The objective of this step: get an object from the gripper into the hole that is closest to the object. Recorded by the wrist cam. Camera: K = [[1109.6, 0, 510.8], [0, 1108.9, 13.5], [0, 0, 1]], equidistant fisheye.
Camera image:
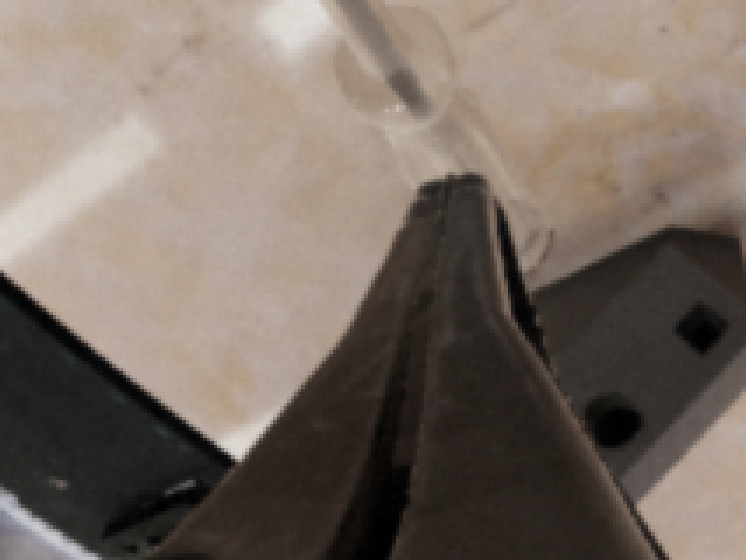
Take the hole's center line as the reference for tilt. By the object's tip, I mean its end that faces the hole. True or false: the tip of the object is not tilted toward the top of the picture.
False
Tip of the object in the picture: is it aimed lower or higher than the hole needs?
higher
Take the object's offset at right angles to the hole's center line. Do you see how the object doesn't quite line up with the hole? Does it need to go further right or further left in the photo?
It needs to go further left.
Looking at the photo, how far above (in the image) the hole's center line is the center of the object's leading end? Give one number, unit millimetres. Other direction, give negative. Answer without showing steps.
+3
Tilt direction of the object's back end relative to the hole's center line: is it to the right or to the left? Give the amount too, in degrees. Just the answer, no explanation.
2° right
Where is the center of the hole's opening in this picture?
(612, 420)
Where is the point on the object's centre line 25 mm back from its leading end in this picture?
(482, 199)
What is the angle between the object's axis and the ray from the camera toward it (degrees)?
20
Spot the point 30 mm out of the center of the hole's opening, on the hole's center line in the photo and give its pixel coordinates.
(593, 393)
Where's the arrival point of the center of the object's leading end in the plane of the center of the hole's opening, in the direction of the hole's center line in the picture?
(619, 408)
